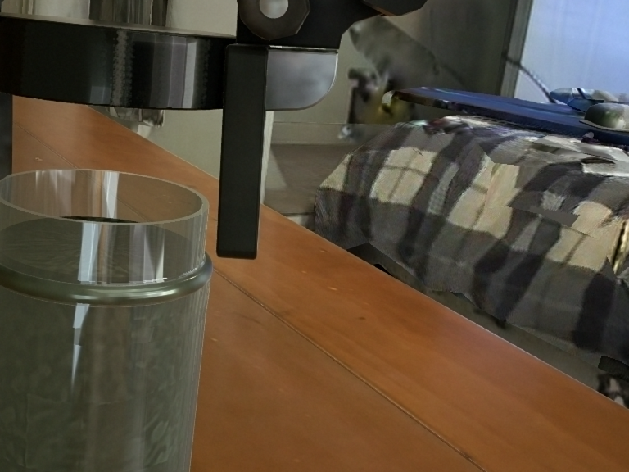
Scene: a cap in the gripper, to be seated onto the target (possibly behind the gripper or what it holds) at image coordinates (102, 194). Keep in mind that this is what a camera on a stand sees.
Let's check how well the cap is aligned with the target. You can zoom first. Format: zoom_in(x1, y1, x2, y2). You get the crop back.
zoom_in(0, 0, 320, 320)
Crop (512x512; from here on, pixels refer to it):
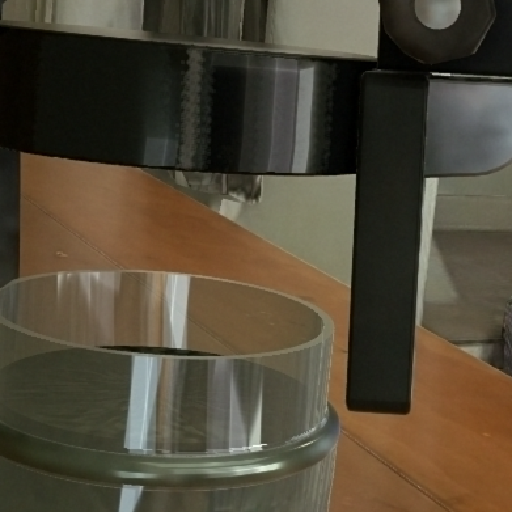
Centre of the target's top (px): (163, 310)
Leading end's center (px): (178, 150)
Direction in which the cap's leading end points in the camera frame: [-0.10, 0.97, 0.22]
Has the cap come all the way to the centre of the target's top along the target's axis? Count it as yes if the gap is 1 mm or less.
No
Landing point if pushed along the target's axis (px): (167, 311)
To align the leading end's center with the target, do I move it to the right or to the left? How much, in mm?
Left, 0.5 mm
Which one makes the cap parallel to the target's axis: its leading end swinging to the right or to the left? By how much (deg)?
Left, 1.0°
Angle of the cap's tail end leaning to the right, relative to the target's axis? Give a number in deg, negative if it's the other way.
-1.0
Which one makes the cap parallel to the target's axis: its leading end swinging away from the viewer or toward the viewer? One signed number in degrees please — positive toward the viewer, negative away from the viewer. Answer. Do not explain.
-3.1
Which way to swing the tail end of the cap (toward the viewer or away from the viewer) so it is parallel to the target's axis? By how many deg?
Toward, 3.1°
